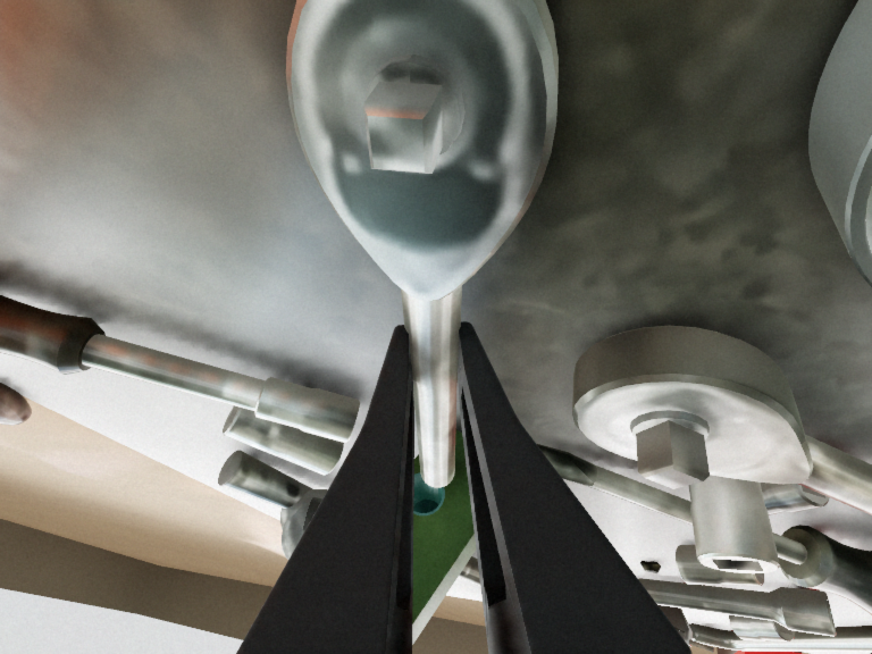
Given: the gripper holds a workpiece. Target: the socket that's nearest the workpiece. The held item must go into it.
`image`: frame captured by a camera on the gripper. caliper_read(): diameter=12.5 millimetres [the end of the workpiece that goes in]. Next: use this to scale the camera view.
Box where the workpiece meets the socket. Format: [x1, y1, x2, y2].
[390, 420, 510, 540]
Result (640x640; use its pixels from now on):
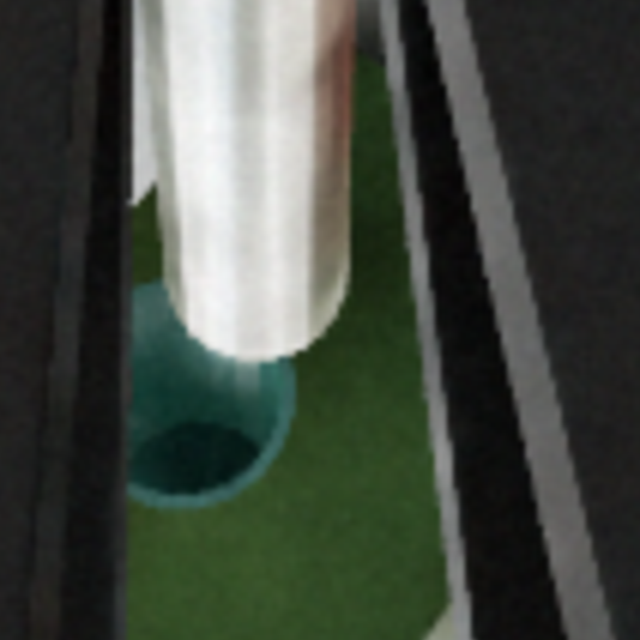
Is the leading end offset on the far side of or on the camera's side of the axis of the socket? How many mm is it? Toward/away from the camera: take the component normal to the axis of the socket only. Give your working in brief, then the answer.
Leading end at (256, 280), socket at (181, 390)
Gap along the axis ≈ 8.5 mm
Pushed straight in, it lands at (258, 320)
Its miss has a component of 61.9 px away from the camera
Scale that way ≈ 14.03 px/mm
Offset = 61.9 / 14.03 = 4.4 mm
Answer: Far side, 4.4 mm
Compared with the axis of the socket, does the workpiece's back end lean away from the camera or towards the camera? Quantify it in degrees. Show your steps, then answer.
If it were straight, the workpiece would be seen about 19° from end-on
It's seen about 25° from end-on
Its back end leans 25 - 19 = 6° away from the camera, so its leading end points towards the camera
Answer: Away, 6°
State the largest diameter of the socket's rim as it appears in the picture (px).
208 px
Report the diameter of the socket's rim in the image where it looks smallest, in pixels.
200 px
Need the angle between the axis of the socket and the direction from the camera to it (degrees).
16°
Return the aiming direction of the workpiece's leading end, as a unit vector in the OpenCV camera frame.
[0.02, 0.67, 0.74]
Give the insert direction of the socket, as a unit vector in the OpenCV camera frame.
[0.02, 0.59, 0.81]
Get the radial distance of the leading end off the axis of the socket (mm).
7.4 mm
